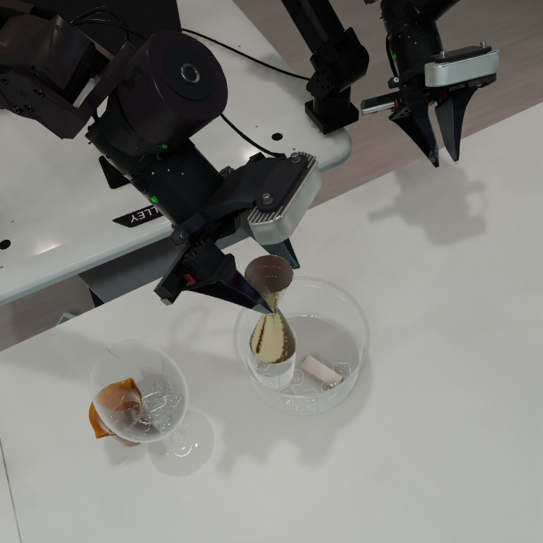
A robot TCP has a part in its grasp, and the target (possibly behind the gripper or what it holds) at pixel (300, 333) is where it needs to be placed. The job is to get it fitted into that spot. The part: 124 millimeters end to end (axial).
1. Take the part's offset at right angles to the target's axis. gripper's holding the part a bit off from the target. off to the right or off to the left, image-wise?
to the left
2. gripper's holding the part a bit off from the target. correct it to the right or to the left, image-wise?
to the right
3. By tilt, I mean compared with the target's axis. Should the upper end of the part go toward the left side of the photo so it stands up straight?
Yes
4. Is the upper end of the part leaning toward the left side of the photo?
No
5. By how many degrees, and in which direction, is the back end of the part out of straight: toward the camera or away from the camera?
3°, away from the camera
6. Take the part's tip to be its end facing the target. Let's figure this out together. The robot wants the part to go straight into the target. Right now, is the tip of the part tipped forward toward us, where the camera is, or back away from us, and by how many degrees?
Forward toward us, 3 degrees.
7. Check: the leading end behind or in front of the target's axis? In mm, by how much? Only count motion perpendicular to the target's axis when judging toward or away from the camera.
in front, 12.1 mm
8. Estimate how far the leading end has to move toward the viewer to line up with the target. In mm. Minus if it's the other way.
-12.1
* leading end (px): (273, 342)
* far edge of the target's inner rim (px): (292, 279)
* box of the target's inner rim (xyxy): [236, 279, 365, 395]
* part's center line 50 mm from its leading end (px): (271, 317)
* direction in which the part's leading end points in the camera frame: [0.04, 0.60, 0.80]
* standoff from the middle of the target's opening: 10.8 mm
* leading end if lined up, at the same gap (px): (300, 328)
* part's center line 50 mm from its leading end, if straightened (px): (269, 320)
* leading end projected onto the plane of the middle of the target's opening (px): (274, 346)
